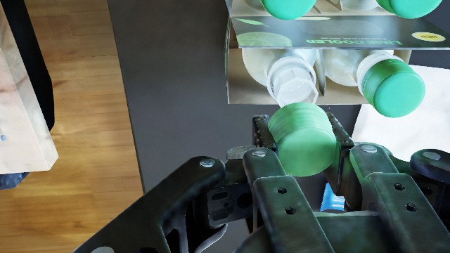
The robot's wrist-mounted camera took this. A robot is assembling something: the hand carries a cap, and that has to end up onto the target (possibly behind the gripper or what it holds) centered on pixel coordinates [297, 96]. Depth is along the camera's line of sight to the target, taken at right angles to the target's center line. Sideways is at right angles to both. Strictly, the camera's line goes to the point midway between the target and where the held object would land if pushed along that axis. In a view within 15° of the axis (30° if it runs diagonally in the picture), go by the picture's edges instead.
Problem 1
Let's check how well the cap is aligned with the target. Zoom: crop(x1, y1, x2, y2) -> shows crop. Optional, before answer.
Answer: crop(230, 60, 350, 180)
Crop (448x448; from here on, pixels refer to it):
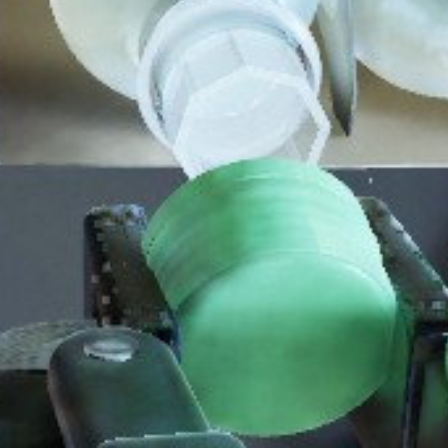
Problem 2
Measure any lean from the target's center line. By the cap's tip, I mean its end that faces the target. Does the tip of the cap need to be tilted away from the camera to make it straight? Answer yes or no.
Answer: yes
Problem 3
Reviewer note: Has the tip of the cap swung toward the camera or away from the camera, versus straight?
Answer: The tip has swung 6° toward the camera.
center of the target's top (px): (251, 137)
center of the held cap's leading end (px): (252, 254)
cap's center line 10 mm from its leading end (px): (268, 308)
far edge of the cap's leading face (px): (285, 335)
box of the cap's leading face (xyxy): [138, 156, 368, 342]
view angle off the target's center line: 27°
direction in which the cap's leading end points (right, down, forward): [-0.01, -0.58, 0.81]
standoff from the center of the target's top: 30 mm
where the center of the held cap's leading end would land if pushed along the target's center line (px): (213, 141)
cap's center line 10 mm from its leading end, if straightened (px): (268, 300)
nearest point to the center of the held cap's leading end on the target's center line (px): (297, 250)
